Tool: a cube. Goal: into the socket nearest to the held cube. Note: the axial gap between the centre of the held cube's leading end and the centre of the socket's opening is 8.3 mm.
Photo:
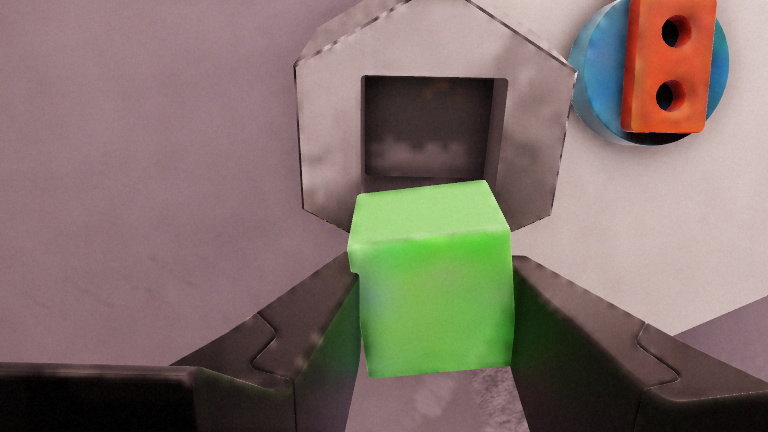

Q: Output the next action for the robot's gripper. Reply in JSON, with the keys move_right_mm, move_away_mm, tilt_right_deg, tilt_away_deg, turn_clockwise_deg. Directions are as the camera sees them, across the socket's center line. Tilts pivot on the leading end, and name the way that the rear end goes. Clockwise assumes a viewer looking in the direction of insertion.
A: {"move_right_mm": 2.9, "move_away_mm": -19.4, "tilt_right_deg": -1, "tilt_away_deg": 8, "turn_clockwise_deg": 8}

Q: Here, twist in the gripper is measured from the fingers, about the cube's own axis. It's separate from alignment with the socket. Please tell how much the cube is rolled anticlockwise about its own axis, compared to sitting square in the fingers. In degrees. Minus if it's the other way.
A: 8

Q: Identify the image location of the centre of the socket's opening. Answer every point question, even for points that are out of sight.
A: (430, 145)

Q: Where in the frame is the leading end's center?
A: (427, 244)

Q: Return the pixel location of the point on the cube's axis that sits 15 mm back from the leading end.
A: (431, 276)

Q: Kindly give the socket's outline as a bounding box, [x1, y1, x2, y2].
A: [360, 74, 509, 209]

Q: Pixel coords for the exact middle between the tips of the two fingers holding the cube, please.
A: (421, 278)

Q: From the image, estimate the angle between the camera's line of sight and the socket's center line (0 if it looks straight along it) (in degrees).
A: 22

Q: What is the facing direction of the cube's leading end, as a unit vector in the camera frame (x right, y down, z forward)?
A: [0.02, -0.36, 0.93]

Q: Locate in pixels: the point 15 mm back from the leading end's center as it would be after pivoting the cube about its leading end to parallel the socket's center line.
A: (430, 285)

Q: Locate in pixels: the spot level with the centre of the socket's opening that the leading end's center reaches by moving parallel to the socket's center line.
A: (425, 225)
